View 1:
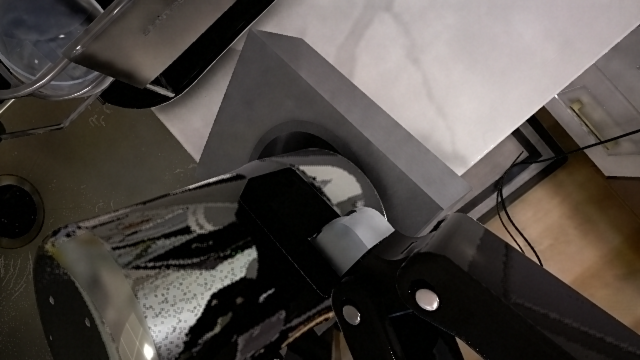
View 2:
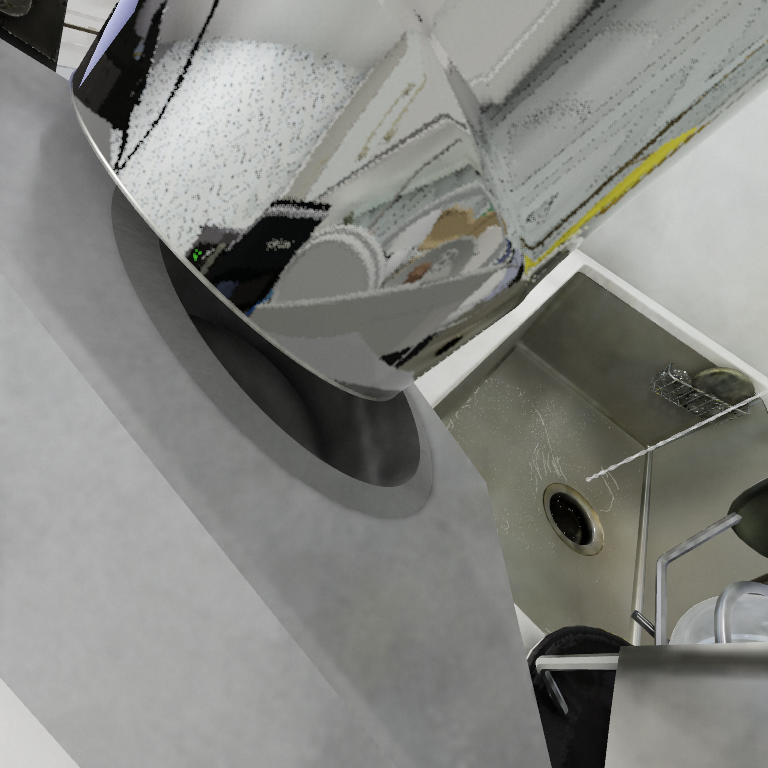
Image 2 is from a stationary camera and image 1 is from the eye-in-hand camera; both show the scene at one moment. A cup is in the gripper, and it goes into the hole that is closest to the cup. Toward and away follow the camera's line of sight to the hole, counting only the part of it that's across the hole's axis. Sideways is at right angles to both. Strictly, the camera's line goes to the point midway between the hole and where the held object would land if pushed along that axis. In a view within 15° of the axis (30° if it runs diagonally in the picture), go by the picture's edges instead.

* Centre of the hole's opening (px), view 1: [301, 204]
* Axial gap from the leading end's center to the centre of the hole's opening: 6 mm
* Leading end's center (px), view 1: [320, 223]
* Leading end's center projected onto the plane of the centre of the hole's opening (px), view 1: [327, 219]
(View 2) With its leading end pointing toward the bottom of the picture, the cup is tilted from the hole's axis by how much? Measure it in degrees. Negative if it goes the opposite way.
1
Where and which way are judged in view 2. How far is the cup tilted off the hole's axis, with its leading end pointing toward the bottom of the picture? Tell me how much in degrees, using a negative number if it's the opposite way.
1
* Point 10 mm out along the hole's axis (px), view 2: [361, 311]
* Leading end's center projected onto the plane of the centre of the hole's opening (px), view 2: [272, 279]
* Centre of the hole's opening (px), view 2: [328, 338]
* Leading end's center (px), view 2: [292, 261]
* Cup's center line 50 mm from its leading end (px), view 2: [513, 43]
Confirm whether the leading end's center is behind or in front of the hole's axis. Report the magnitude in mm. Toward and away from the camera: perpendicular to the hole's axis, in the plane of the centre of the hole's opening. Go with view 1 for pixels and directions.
In front, 12 mm
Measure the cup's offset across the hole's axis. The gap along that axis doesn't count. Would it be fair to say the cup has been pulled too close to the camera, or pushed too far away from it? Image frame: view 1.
pulled
